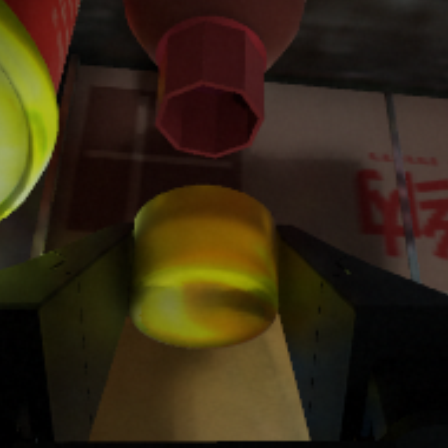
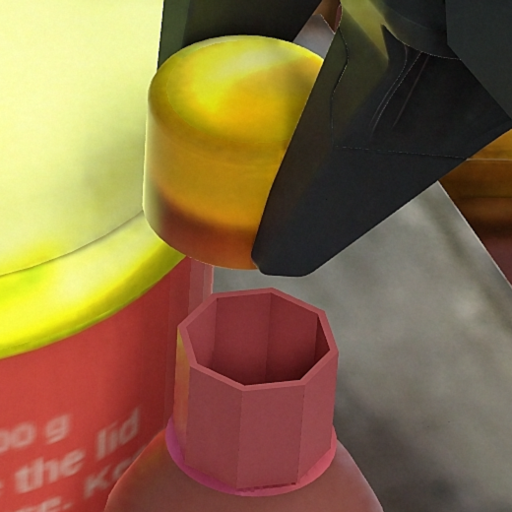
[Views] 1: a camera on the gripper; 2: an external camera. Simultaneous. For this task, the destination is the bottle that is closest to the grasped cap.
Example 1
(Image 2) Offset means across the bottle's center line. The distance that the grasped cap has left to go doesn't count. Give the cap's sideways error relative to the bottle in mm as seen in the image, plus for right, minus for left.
-4 mm
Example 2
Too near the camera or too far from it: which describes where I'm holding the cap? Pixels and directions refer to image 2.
Too near the camera.
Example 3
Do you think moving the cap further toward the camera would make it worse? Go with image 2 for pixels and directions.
Yes
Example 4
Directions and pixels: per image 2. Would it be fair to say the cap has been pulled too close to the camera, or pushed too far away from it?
pulled
